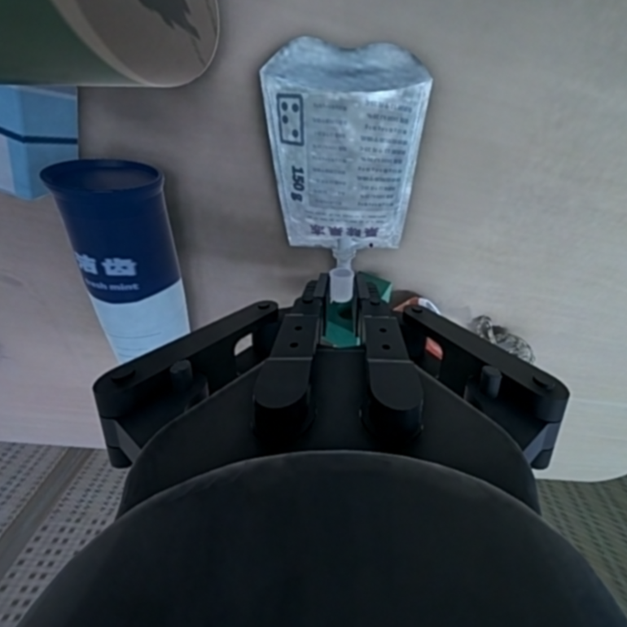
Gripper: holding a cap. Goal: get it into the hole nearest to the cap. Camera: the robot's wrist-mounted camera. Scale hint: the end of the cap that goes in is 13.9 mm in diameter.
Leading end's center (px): (341, 297)

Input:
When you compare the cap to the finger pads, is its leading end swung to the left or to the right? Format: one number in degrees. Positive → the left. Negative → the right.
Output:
-0.1
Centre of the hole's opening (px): (349, 309)

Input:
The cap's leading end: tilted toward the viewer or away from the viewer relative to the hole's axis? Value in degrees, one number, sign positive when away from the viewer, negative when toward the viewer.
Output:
-13.1

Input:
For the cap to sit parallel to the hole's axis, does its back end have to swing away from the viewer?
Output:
No
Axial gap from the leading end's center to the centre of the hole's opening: 11 mm
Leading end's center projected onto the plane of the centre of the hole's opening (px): (340, 309)
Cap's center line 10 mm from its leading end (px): (341, 283)
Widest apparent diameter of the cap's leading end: 22 px
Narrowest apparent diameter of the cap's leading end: 12 px
